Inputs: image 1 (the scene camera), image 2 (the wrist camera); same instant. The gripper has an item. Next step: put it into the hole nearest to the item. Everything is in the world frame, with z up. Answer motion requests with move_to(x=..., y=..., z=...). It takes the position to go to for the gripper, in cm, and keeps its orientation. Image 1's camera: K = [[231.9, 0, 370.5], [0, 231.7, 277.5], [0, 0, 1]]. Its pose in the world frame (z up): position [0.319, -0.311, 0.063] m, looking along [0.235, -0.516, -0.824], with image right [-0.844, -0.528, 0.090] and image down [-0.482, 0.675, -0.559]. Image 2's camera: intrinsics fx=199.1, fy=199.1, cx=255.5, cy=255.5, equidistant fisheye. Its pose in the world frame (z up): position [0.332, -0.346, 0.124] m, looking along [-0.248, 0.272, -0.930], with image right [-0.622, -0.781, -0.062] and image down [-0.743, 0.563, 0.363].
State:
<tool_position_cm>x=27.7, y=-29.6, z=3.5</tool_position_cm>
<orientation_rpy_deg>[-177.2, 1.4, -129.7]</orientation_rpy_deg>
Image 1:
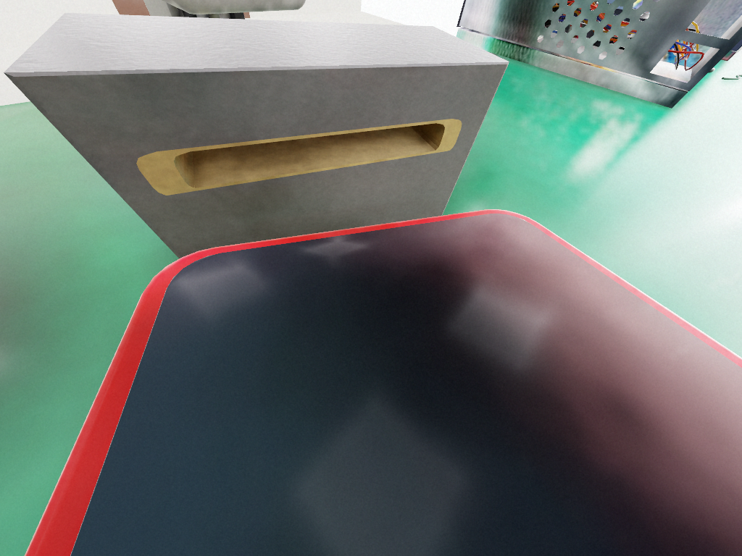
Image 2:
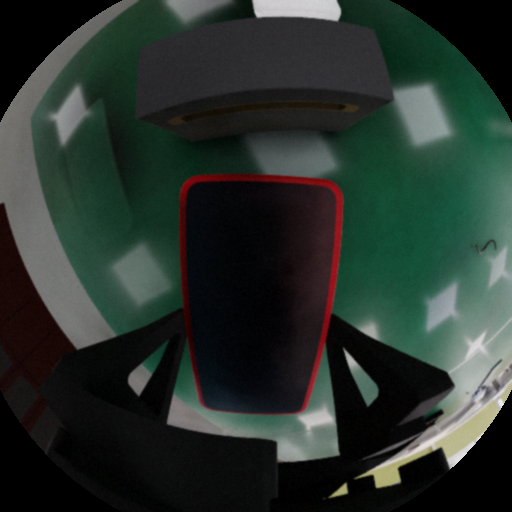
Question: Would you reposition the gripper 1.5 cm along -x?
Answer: move_to(x=26.2, y=-29.6, z=3.5)
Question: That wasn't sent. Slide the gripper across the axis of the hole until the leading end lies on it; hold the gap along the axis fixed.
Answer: move_to(x=27.5, y=-29.9, z=3.7)
